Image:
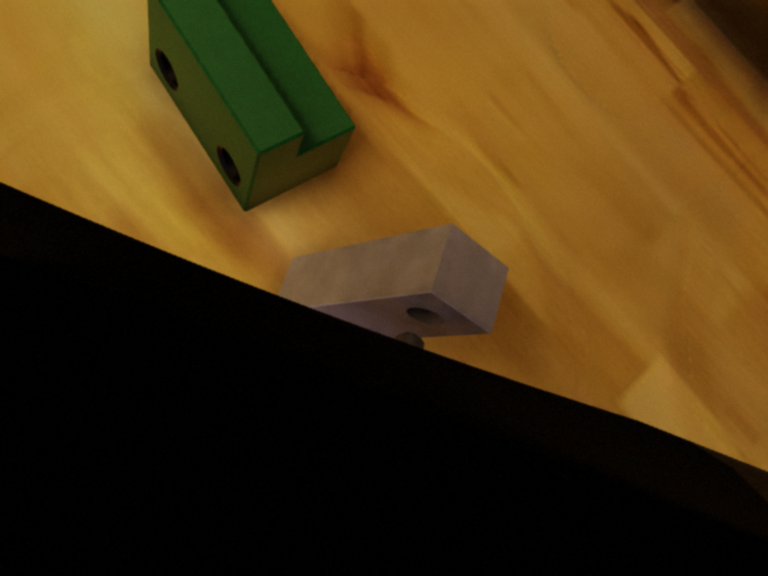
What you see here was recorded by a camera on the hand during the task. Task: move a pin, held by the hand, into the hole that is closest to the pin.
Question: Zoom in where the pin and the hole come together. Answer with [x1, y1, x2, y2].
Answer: [370, 270, 470, 370]
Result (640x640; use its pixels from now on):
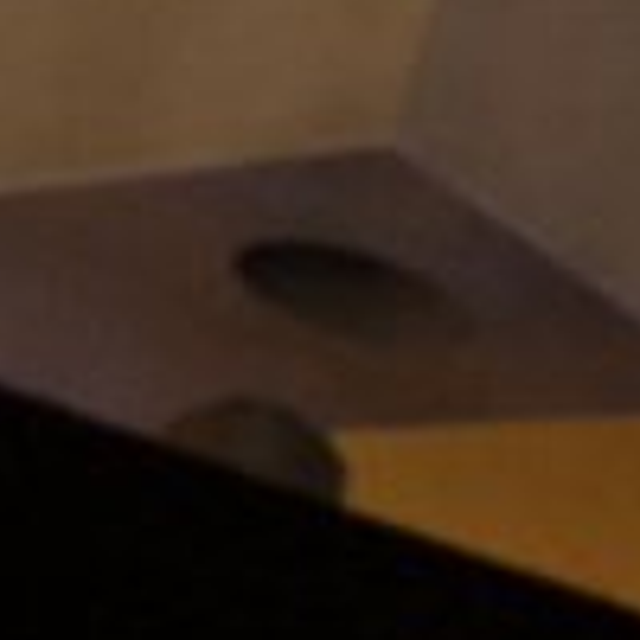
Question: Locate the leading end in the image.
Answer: (257, 439)
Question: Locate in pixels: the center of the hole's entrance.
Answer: (355, 297)
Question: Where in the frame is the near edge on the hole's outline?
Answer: (369, 254)
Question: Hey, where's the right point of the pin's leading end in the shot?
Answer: (352, 464)
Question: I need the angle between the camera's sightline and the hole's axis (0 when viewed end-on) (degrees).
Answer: 70 degrees
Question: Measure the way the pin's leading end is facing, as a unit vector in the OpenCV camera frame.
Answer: [0.22, -0.77, 0.60]
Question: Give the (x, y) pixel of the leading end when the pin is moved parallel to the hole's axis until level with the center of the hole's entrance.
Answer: (301, 298)
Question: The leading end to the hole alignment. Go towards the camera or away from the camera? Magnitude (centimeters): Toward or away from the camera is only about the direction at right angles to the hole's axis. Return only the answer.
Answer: towards, 0.26 cm
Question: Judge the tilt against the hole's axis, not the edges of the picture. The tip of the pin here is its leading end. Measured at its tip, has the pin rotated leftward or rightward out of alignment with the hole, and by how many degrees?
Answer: Leftward, 3°
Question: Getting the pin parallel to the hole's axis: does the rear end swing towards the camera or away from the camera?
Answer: away
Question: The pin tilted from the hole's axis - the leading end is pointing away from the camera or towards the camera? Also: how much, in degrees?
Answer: away, 15 degrees
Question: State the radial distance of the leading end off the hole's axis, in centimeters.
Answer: 0.37 cm
